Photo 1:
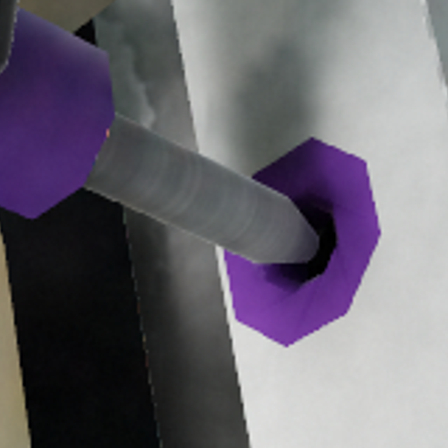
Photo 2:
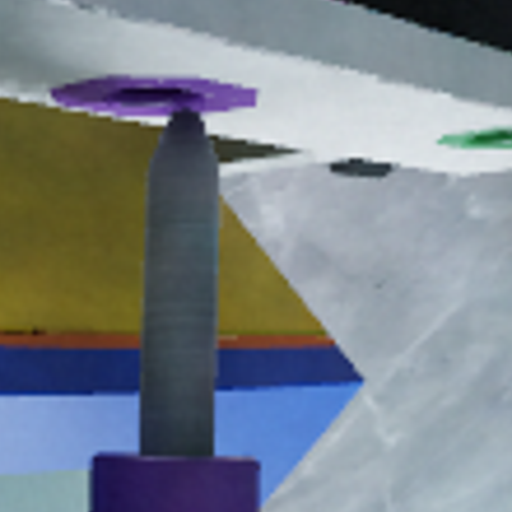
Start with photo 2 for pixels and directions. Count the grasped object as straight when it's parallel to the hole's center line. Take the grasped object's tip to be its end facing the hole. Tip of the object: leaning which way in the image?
Right
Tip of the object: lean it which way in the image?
Left
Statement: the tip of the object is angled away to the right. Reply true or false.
true
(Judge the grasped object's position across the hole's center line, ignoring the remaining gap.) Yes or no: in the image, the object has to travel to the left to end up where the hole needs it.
Yes
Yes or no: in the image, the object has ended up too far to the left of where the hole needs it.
No
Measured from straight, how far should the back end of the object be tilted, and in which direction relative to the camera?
3°, away from the camera
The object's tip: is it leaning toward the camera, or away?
away
